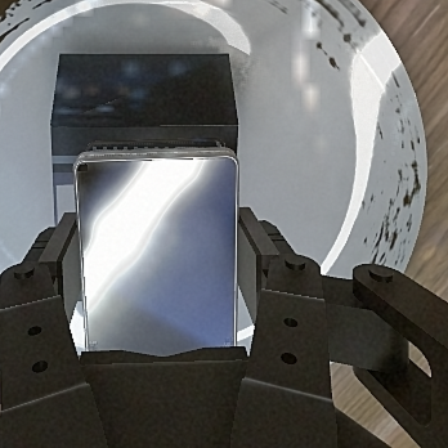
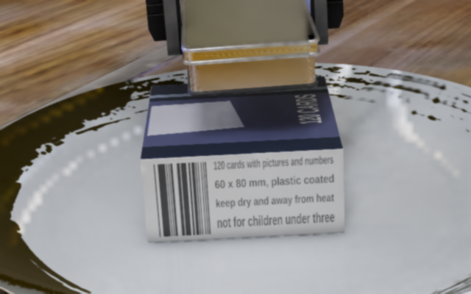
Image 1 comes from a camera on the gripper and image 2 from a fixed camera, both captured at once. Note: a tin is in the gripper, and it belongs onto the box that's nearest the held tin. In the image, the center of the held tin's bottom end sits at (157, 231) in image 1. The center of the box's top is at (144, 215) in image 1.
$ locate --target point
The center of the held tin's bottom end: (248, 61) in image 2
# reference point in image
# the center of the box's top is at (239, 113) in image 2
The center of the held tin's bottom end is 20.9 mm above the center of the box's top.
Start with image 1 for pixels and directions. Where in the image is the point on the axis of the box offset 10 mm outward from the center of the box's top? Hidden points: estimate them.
(145, 228)

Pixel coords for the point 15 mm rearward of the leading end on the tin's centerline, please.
(158, 255)

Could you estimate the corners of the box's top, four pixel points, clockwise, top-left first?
(49, 122), (239, 121), (232, 301), (57, 303)

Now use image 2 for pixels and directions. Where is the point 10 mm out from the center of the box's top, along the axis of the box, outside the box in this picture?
(238, 91)

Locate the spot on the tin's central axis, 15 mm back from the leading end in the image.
(246, 26)

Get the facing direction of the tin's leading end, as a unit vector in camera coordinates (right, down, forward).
[0.06, 0.91, 0.41]

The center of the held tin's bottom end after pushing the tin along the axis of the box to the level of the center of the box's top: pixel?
(250, 108)

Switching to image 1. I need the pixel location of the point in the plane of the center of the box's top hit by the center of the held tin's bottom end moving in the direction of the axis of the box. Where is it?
(156, 204)

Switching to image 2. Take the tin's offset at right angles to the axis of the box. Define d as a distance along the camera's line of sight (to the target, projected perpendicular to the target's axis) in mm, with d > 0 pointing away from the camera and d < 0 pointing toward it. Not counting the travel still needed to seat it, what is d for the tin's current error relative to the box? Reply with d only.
5

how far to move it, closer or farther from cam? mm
closer, 5 mm

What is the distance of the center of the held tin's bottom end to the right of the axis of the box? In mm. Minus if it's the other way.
5

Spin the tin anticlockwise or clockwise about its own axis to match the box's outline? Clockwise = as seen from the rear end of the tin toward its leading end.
clockwise

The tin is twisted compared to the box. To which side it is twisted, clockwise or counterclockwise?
Counterclockwise

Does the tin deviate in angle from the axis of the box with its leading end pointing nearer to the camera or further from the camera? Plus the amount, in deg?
1° further

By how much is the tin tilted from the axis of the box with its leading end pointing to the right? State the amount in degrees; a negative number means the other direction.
1
